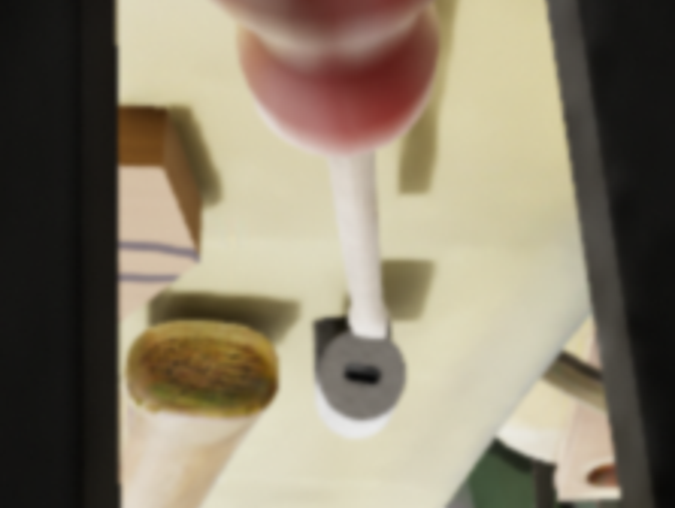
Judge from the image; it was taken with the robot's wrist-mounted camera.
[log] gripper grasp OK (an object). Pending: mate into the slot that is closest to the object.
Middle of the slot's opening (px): x=362, y=373
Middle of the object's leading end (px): x=370, y=334
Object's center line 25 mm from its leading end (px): x=367, y=310
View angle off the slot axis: 10 deg
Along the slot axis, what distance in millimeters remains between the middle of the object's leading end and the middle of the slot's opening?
Unclear from nearly end-on: about 7 to 38 mm. A look from the side would help.
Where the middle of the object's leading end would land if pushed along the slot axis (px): x=362, y=361
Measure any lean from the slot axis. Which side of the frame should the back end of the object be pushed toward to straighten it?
Right
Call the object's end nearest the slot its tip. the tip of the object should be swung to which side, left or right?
left
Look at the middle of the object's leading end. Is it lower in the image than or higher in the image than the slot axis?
Higher
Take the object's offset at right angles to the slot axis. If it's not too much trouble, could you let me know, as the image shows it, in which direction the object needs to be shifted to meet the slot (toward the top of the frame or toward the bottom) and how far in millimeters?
Toward the bottom of the frame, 2.7 mm
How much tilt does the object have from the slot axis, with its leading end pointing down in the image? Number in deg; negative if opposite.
-1
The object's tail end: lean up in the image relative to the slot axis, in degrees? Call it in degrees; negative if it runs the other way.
-1
